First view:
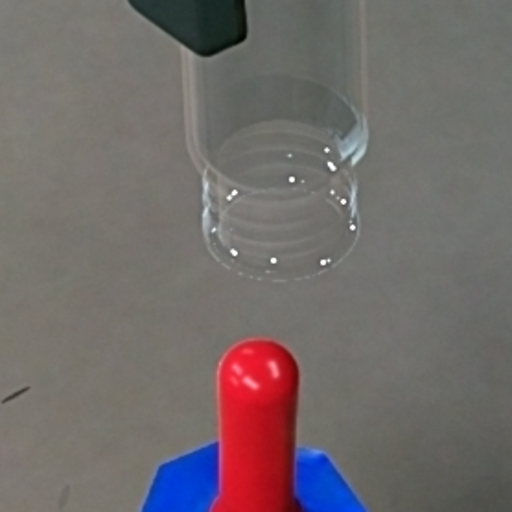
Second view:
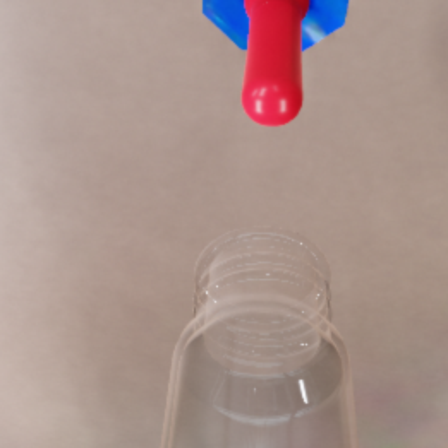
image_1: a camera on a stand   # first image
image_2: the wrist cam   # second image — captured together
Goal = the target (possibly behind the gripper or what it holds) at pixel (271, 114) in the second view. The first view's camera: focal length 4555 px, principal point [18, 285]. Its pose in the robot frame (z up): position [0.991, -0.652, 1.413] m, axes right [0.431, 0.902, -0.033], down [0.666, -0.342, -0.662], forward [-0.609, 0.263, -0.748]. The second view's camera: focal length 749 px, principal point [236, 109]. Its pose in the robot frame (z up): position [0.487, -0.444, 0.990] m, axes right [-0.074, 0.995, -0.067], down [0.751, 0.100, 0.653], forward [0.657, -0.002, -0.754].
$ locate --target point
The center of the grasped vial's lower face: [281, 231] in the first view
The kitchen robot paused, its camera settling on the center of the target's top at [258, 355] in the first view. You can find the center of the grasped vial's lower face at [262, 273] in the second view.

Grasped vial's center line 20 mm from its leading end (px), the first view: [277, 128]
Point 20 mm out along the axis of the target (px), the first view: [259, 269]
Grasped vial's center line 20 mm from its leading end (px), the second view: [260, 372]
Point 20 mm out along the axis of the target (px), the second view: [267, 187]
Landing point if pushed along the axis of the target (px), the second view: [269, 136]
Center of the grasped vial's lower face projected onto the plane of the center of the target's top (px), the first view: [278, 382]
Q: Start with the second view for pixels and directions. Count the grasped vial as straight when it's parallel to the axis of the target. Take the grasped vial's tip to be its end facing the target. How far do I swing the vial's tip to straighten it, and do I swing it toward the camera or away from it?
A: 7°, toward the camera
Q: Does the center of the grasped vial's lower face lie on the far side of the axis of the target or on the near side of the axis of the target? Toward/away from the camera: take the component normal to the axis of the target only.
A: Far side
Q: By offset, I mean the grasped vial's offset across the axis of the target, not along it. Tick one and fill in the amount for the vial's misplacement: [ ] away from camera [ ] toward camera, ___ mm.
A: Away from camera, 6.2 mm
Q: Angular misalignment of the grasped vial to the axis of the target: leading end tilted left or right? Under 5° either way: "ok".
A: ok
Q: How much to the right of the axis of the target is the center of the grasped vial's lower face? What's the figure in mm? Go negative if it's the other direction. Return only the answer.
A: -0.2
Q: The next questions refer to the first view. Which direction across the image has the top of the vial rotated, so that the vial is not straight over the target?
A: Left
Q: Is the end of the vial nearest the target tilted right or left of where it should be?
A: right
